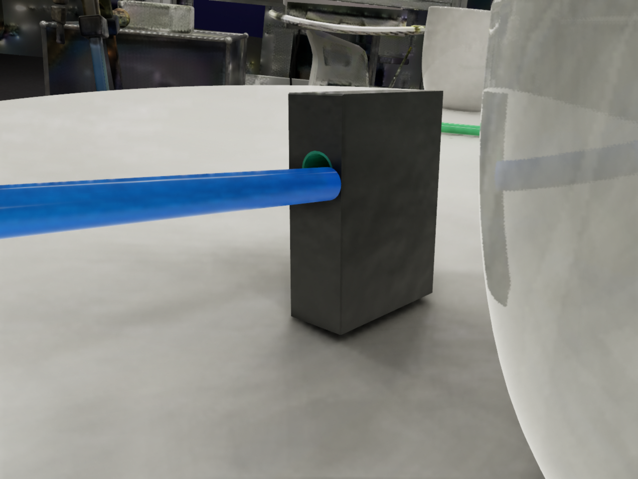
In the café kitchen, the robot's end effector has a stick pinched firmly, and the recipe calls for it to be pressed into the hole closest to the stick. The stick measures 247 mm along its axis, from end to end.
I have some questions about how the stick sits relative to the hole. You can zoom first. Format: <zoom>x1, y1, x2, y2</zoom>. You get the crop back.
<zoom>250, 100, 390, 240</zoom>
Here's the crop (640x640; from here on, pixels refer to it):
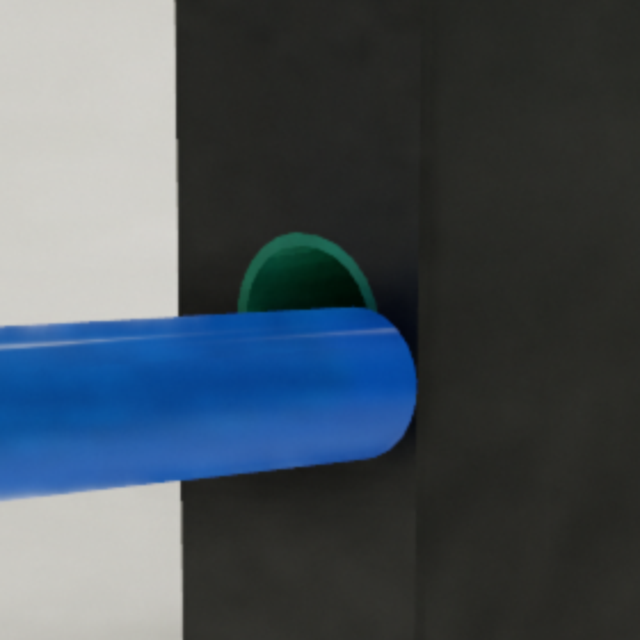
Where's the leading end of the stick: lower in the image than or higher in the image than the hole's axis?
Lower
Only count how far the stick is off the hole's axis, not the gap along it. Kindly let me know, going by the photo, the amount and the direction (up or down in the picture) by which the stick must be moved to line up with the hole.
Up, 3.4 mm
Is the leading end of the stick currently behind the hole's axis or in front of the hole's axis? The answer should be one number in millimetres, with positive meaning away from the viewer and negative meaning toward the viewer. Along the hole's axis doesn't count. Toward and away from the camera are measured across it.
-3.7
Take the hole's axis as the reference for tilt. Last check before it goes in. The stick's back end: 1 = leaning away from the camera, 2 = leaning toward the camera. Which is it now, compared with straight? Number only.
2
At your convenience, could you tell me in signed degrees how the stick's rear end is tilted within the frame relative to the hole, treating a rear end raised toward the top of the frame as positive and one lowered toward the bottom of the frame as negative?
+4°
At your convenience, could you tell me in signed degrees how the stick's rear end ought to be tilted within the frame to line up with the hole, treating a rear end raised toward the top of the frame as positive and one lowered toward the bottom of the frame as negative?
-4°
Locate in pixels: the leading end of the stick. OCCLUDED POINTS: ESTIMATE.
(357, 383)
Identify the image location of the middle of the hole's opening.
(307, 327)
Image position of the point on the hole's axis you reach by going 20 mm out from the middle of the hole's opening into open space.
(23, 374)
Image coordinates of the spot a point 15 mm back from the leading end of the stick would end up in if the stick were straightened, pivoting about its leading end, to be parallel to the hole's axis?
(148, 422)
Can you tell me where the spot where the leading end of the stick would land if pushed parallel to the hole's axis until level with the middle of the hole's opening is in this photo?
(367, 381)
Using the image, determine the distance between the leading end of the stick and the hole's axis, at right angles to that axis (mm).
5.0
